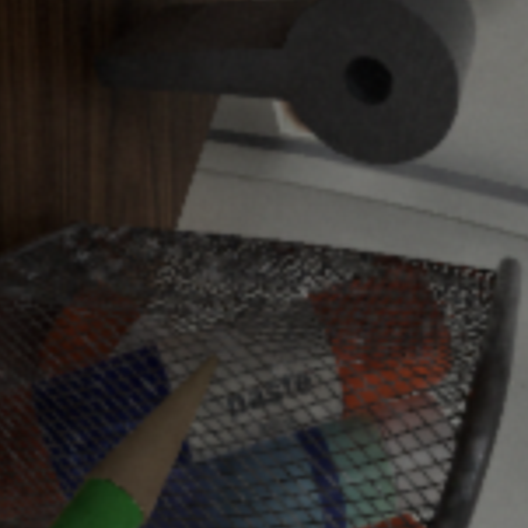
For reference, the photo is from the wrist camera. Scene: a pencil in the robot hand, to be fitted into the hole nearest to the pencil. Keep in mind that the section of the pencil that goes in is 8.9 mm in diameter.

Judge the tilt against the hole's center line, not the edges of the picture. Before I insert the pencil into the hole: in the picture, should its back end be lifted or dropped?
Lifted
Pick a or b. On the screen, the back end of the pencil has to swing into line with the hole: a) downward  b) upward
b
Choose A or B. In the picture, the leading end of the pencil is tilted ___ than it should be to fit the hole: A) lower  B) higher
B
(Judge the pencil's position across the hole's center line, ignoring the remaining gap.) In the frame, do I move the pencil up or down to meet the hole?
down
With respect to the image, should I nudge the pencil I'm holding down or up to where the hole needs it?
down
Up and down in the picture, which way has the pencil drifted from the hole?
Up
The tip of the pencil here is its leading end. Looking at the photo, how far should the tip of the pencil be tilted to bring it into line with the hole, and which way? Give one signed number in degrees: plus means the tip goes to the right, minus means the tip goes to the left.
-3°
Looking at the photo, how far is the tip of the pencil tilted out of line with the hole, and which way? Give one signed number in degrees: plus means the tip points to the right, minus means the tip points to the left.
3°
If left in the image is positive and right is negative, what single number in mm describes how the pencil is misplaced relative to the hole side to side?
-2 mm
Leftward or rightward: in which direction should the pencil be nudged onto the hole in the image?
Leftward
